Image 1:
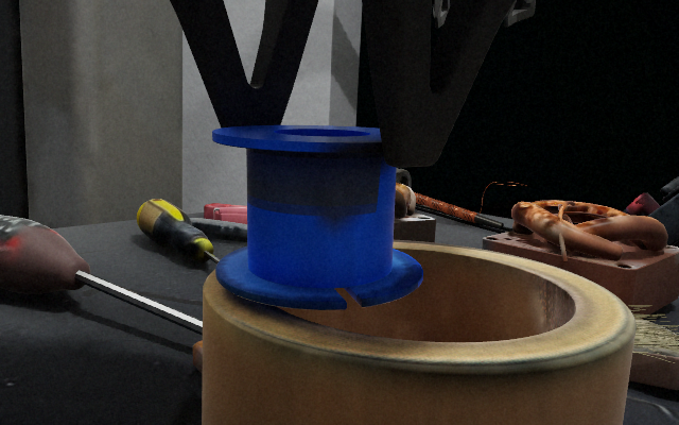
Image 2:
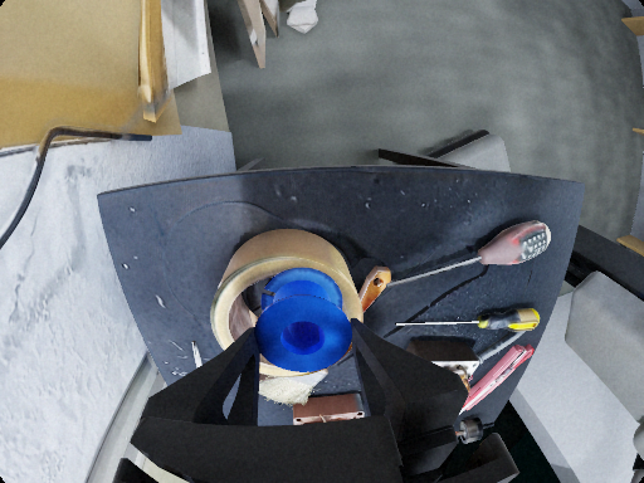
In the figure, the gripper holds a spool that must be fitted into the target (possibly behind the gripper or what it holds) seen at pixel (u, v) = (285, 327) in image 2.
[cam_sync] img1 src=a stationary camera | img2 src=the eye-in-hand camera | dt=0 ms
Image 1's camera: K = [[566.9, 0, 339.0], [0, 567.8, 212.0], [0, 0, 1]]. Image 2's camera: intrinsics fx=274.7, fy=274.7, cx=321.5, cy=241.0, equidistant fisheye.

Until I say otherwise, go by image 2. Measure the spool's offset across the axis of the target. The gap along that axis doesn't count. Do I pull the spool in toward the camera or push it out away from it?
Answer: Push it out away from the camera, 22.4 mm.
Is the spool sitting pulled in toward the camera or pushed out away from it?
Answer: Pulled in toward the camera, 22.4 mm.
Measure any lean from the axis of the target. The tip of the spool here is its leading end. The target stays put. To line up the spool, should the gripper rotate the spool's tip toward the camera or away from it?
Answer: Rotate the tip 3° toward the camera.
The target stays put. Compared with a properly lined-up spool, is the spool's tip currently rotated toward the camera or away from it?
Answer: The tip is rotated 3° away from the camera.
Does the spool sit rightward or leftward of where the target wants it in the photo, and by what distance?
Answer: Rightward, 10.4 mm
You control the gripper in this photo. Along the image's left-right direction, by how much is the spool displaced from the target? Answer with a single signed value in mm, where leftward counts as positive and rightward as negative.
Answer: -10.4 mm
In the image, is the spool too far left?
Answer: No
